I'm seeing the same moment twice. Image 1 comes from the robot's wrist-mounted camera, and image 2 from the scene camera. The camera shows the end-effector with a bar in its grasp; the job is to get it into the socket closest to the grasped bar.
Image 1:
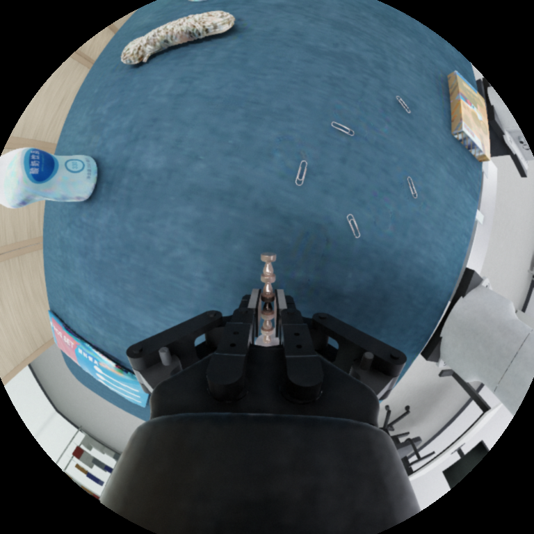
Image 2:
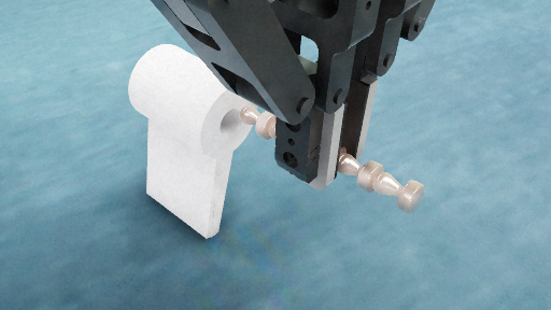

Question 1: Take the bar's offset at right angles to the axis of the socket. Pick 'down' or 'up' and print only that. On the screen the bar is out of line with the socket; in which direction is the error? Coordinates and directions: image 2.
up

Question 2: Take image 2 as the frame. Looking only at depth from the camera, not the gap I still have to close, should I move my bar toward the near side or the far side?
Toward the near side.

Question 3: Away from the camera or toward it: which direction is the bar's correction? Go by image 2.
Toward the camera.

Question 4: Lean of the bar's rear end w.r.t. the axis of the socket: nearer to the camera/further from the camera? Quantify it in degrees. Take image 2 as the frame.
Nearer, 2.6°

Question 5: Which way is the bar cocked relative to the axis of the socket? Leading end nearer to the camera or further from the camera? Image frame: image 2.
Further

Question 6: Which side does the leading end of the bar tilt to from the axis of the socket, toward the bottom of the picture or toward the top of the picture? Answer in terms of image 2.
Down

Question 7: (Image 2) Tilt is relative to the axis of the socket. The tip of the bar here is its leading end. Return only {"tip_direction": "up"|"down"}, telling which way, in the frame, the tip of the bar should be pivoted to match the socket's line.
{"tip_direction": "up"}
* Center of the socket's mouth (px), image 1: x=274, y=342
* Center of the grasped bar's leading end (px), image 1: x=267, y=342
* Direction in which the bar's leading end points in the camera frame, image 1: [-0.01, 0.95, 0.31]
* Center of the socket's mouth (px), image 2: x=230, y=122
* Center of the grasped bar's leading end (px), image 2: x=243, y=112
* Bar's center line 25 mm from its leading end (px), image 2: x=290, y=136
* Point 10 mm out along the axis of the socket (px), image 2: x=248, y=132
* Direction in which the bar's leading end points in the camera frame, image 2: [-0.76, -0.41, 0.51]
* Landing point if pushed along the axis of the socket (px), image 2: x=241, y=111
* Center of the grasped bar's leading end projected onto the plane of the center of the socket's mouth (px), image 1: x=267, y=343
